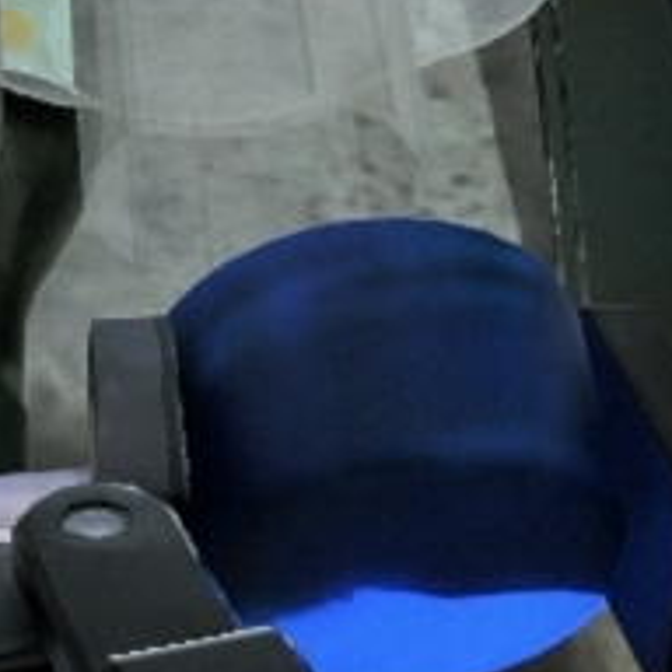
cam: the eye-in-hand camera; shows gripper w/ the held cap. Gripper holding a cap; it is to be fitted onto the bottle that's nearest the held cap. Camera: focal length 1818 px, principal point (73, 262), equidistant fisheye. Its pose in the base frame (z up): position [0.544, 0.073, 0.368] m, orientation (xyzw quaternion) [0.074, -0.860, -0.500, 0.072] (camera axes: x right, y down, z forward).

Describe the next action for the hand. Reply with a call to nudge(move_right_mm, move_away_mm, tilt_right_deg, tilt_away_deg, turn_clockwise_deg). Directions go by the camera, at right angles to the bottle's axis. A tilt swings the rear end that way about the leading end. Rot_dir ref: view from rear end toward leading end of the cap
nudge(-8.1, 0.2, 0, 12, 0)
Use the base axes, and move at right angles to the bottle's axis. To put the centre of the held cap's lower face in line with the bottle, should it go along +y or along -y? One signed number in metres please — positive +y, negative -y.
+0.0032
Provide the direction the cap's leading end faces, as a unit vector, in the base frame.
[-0.07, 0.19, -0.98]
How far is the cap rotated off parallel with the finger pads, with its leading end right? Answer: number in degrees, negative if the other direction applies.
+0.1
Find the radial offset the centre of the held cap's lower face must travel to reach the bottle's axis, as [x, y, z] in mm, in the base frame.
[7.5, 3.2, 0.0]
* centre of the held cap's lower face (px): (362, 357)
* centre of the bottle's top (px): (258, 192)
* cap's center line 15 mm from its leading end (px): (381, 487)
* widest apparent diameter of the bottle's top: 352 px
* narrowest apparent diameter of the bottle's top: 183 px
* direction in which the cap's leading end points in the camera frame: [-0.02, -0.76, 0.65]
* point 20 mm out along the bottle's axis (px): (278, 370)
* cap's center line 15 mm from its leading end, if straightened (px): (381, 502)
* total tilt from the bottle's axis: 11.5 degrees
